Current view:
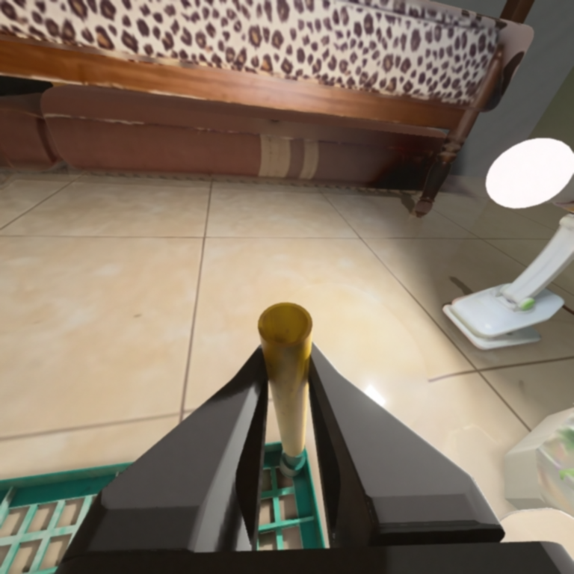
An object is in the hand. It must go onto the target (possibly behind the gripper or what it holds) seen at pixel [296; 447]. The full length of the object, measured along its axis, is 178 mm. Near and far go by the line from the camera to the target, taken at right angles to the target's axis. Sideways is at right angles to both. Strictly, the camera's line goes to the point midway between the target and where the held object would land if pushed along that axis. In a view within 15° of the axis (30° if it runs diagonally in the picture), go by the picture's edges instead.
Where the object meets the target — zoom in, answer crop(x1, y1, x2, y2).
crop(250, 390, 350, 490)
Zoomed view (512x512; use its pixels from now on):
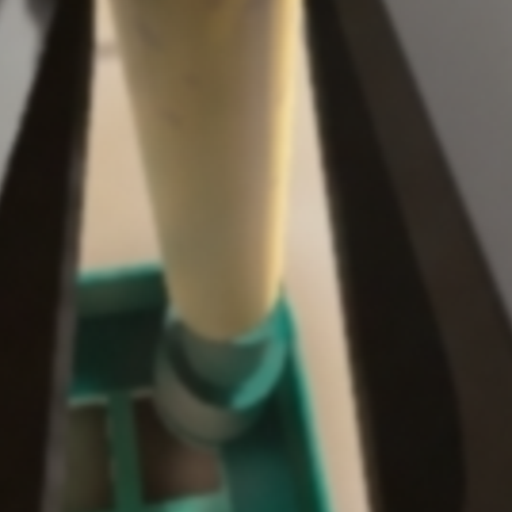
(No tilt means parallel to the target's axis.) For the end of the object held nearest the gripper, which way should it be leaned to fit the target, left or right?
right
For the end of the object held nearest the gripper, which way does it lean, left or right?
left
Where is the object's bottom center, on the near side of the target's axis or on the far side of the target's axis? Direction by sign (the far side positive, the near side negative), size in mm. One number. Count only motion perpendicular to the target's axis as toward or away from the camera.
-1.9
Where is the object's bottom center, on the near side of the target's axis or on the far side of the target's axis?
Near side
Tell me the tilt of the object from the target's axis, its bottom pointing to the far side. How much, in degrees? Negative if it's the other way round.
9
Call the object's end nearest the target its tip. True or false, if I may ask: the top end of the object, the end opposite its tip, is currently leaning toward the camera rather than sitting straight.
True
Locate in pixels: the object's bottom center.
(222, 272)
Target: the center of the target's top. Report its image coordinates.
(241, 292)
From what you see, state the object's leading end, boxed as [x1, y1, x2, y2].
[166, 208, 280, 340]
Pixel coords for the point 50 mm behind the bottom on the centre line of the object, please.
(217, 188)
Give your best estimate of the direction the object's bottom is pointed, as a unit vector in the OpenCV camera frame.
[0.03, 0.70, 0.71]
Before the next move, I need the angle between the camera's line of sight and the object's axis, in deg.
12°
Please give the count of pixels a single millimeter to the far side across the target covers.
6.2
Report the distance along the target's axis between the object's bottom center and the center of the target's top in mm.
9.4 mm
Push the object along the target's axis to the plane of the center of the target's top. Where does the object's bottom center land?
(216, 292)
